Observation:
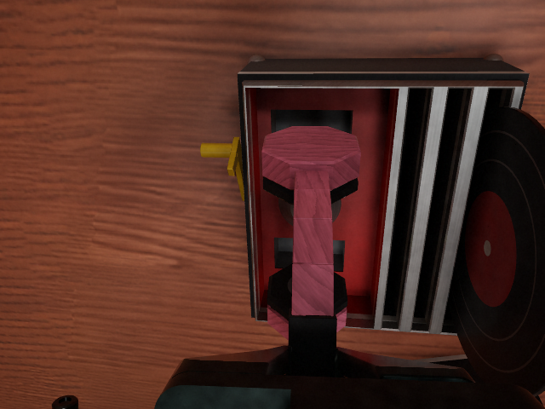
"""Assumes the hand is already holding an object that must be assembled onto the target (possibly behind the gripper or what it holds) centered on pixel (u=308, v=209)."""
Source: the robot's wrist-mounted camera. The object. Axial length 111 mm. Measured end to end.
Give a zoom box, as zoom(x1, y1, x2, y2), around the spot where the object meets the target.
zoom(170, 80, 410, 320)
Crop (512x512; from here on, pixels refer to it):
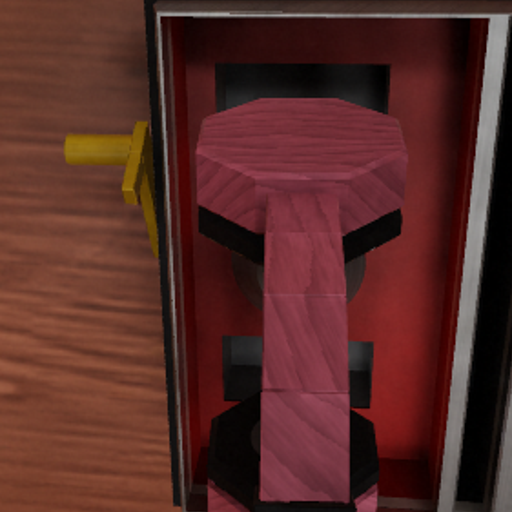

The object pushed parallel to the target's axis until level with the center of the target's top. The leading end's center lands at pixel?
[296, 269]

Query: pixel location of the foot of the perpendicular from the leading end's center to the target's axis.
[294, 295]

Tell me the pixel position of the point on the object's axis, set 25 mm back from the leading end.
[295, 344]

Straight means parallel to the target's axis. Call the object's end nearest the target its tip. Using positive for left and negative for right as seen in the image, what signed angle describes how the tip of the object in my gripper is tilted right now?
4°

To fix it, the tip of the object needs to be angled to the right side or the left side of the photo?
It needs to be angled to the right side.

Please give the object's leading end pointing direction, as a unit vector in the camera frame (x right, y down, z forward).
[0.06, -0.51, 0.86]

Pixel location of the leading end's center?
[294, 290]

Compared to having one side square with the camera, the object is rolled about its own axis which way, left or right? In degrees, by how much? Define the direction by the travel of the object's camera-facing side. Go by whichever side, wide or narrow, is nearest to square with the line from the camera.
2° right

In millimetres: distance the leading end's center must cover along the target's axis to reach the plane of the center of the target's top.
12.3 mm

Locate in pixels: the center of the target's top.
[296, 274]

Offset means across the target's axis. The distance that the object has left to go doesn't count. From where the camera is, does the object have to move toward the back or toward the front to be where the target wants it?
back

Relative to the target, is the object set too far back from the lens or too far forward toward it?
Too far forward toward the lens, 1.7 mm.

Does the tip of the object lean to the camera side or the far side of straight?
It leans to the camera side, by 3°.

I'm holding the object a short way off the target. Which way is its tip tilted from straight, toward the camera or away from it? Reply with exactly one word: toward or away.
toward
